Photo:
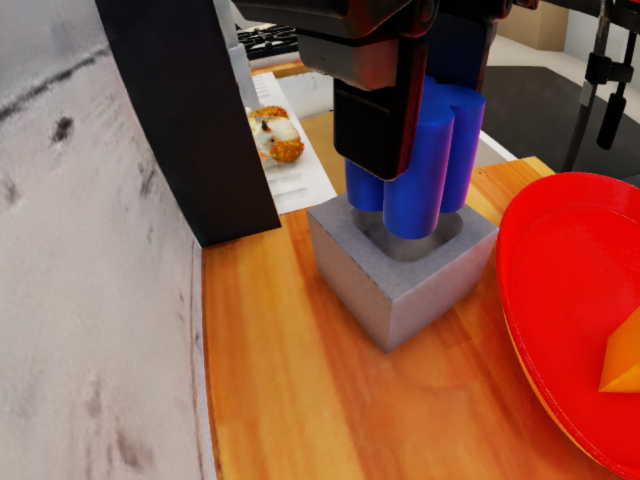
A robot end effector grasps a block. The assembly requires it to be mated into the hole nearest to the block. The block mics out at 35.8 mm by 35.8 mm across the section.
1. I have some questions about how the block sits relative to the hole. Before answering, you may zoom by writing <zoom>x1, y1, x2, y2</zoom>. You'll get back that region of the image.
<zoom>320, 100, 510, 290</zoom>
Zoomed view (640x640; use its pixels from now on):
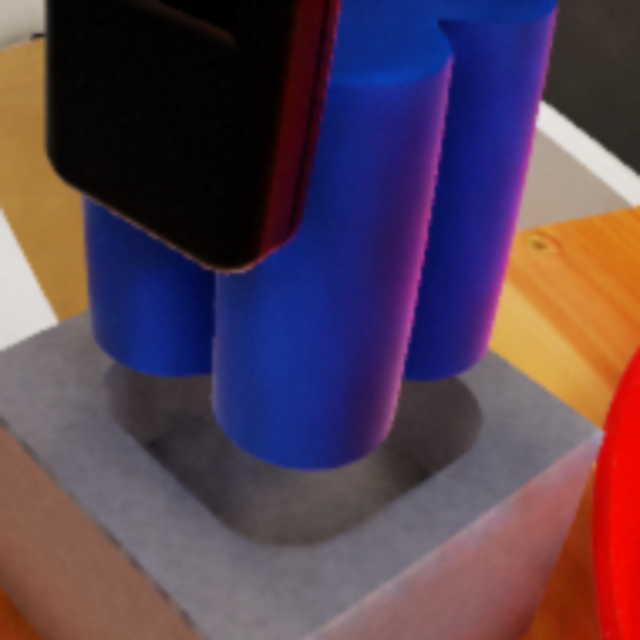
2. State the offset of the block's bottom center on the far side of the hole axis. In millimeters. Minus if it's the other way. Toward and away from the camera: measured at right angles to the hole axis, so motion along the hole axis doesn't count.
-0.5
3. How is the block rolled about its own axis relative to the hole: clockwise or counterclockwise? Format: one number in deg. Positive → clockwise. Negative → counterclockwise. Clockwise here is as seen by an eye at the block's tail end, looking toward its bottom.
-7
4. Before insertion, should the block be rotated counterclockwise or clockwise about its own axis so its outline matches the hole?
clockwise
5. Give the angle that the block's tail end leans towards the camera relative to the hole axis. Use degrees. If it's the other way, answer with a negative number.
1
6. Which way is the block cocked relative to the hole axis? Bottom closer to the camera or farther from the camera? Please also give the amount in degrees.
farther, 1°
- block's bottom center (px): (292, 322)
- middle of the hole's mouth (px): (292, 398)
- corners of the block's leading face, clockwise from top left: (54, 321), (274, 193), (519, 328), (313, 502)
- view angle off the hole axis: 48°
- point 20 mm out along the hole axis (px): (304, 251)
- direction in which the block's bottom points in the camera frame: [0.10, 0.68, 0.72]
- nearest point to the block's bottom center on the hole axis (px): (299, 320)
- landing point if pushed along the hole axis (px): (286, 400)
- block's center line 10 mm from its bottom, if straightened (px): (297, 244)
